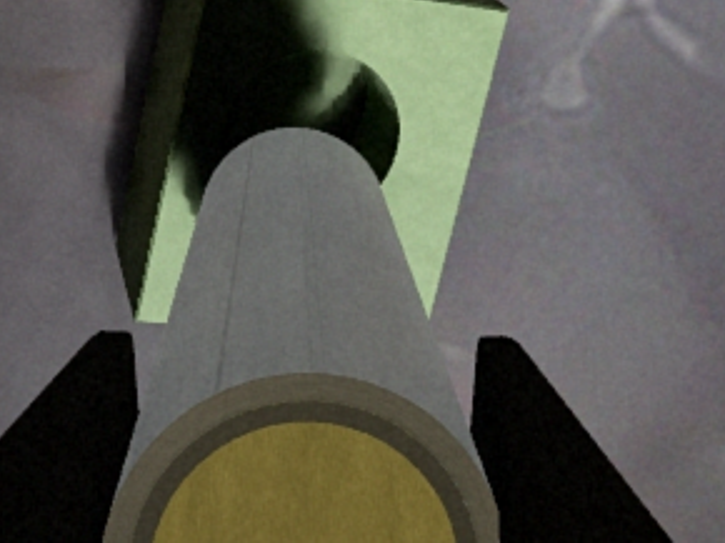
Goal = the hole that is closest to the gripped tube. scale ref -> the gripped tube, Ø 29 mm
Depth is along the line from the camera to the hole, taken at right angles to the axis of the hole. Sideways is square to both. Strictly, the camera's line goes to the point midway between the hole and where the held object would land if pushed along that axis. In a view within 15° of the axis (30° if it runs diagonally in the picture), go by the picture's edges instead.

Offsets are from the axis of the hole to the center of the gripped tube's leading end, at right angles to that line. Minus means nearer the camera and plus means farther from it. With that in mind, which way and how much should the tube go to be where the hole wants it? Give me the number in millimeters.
-7.7 mm

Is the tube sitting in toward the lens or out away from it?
out

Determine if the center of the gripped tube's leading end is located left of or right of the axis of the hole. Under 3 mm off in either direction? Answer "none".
left

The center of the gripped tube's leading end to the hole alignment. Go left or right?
right

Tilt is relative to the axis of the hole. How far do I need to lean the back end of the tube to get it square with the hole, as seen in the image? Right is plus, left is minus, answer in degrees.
5°

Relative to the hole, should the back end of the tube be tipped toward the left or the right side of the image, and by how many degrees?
Toward the right side, 5 degrees

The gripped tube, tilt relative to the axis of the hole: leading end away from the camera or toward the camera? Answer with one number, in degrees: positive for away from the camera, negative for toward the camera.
19

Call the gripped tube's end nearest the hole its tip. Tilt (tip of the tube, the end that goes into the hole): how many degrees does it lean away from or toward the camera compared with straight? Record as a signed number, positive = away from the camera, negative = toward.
19°
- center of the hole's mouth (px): (309, 140)
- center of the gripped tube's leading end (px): (293, 220)
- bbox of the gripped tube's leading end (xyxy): [200, 127, 386, 313]
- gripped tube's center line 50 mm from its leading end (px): (296, 318)
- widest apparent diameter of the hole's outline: 192 px
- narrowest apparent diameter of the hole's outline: 169 px
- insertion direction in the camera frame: [-0.28, -0.25, 0.93]
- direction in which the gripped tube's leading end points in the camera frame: [-0.04, -0.02, 1.00]
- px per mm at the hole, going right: 6.4
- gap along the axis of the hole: 5.0 mm
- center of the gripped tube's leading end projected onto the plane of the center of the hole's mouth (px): (285, 206)
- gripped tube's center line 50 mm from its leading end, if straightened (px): (396, 408)
